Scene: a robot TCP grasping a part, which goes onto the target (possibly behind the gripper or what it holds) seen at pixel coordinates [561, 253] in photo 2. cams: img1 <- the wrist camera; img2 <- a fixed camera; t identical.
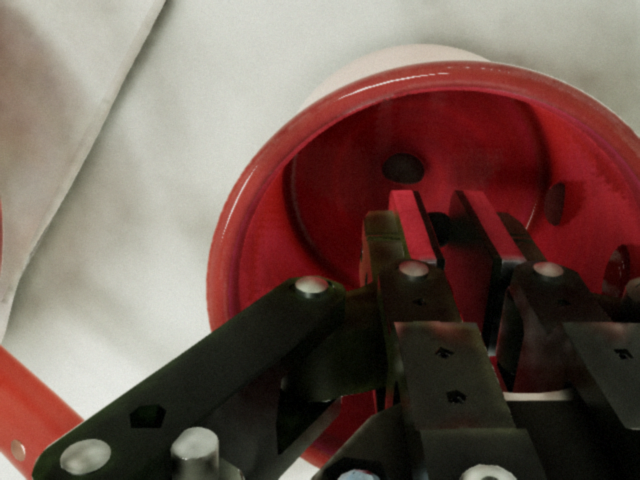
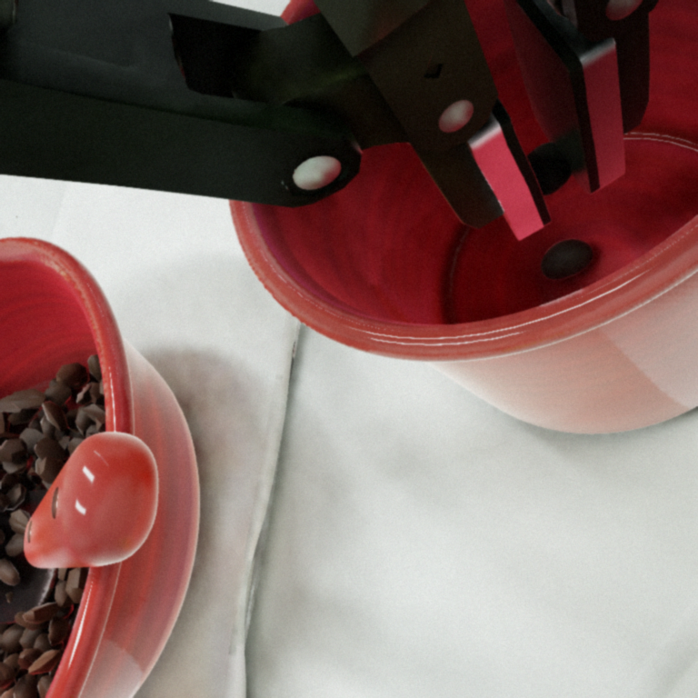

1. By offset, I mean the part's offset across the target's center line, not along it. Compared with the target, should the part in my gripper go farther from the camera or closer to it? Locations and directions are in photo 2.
It should go farther from the camera.
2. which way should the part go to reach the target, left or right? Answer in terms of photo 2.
left
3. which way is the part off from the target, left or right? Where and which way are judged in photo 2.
right
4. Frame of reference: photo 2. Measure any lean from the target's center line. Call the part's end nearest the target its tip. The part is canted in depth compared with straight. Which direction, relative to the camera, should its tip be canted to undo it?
Toward the camera
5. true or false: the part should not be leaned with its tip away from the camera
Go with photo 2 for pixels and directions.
true
